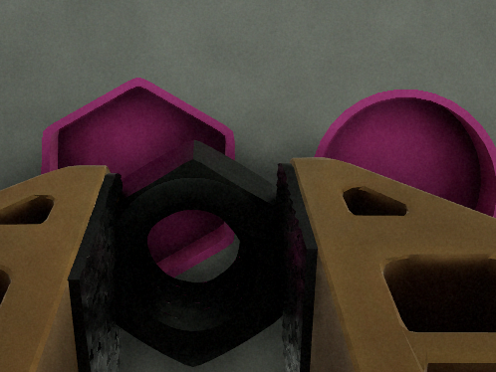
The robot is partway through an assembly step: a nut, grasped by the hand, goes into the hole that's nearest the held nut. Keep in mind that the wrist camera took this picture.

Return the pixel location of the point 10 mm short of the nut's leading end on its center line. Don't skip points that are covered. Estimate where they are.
[192, 264]
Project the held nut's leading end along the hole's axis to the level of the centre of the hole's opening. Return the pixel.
[195, 207]
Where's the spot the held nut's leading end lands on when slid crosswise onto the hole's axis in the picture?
[130, 206]
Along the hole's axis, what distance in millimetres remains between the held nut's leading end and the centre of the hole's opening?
Can't tell exactly when looking along the axis: probably 1 to 13 mm. A look from the side would help.
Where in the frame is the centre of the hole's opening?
[137, 185]
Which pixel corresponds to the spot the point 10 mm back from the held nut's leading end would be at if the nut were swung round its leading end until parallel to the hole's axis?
[192, 259]
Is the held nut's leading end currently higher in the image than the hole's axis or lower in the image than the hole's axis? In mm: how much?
2.5 mm lower
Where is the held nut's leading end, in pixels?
[194, 231]
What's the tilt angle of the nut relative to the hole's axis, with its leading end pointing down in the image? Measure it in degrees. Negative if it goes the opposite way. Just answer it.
-2.7
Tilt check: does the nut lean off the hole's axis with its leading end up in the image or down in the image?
Up
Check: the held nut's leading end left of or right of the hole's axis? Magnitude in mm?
6.7 mm right
